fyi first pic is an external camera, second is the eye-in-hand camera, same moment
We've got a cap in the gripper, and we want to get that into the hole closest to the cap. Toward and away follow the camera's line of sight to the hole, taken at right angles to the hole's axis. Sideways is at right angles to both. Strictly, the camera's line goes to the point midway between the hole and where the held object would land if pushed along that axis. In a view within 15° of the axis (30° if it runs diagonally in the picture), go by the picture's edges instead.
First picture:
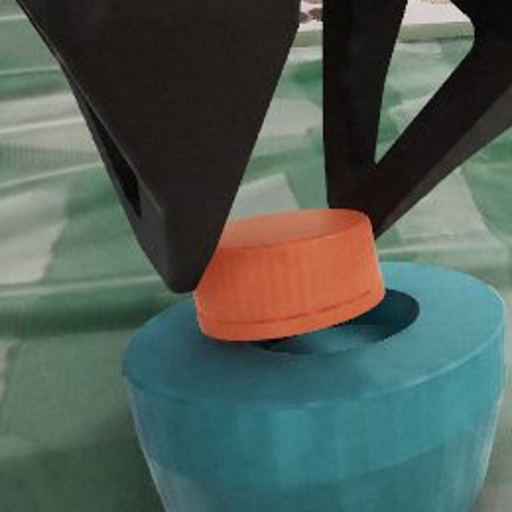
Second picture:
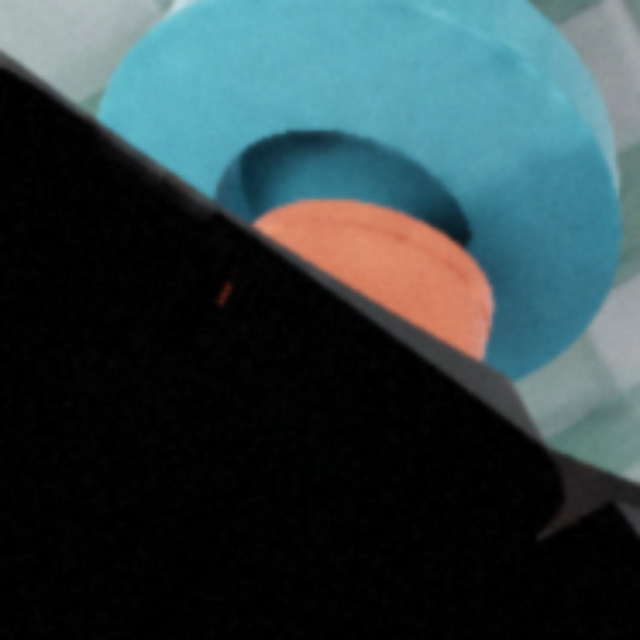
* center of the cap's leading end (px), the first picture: (297, 305)
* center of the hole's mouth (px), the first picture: (334, 315)
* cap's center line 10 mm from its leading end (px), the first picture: (287, 258)
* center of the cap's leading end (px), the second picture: (362, 293)
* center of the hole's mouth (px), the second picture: (339, 241)
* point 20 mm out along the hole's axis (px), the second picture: (295, 359)
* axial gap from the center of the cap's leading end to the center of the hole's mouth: 3.5 mm
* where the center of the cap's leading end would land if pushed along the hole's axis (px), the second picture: (368, 274)
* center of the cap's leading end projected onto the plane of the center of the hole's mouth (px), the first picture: (299, 321)
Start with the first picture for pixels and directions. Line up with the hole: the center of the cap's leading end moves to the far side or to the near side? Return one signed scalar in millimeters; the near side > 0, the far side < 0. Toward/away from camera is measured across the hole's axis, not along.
-0.7
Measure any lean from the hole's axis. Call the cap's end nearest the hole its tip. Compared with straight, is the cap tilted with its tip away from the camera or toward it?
It's tilted with its tip toward the camera.
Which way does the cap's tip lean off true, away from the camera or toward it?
Toward
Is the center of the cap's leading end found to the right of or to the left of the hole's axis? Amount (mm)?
left, 6.4 mm
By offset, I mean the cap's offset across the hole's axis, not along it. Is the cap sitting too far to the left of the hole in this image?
Yes
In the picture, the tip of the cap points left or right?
right
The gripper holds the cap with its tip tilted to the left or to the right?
The tip is tilted to the right.
